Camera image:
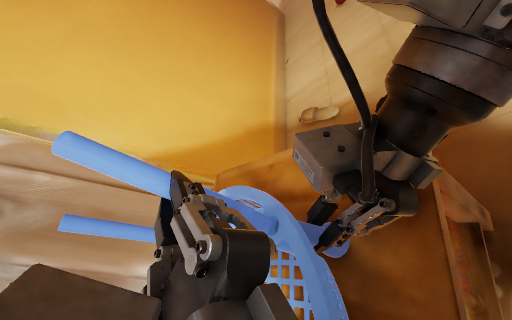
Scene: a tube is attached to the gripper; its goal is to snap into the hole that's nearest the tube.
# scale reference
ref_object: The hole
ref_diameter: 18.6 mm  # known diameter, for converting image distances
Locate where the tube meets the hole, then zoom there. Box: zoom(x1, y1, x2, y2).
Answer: zoom(210, 180, 310, 280)
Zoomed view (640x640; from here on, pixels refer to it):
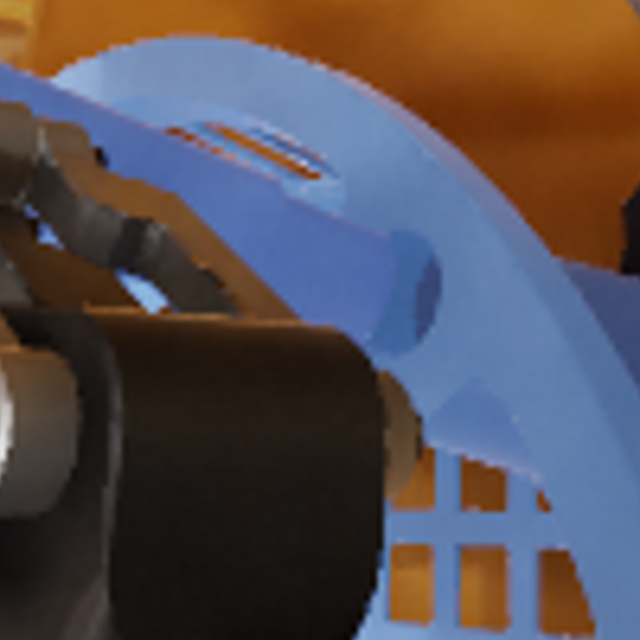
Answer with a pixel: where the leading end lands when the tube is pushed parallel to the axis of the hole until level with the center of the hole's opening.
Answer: (385,297)
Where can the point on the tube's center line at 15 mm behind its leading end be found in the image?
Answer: (281,258)
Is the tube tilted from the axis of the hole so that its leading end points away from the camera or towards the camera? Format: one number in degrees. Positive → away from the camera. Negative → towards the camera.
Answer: -17.6
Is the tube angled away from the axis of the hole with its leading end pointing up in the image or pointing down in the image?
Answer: Down
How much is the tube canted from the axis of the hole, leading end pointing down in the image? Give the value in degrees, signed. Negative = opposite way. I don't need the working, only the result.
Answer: +8.5
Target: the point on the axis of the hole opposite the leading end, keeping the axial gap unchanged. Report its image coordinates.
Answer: (380,288)
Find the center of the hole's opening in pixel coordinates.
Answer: (397,291)
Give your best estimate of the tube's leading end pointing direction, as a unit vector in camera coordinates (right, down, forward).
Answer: [0.88, 0.42, 0.23]
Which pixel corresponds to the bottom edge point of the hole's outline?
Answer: (385,355)
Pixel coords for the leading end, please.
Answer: (369,293)
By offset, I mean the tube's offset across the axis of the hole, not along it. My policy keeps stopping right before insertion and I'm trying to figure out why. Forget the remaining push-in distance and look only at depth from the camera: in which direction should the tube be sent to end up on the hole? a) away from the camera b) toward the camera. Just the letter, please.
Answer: b
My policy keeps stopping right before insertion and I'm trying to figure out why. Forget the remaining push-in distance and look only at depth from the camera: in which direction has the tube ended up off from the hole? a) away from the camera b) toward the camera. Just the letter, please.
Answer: a
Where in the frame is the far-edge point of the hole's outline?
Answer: (358,283)
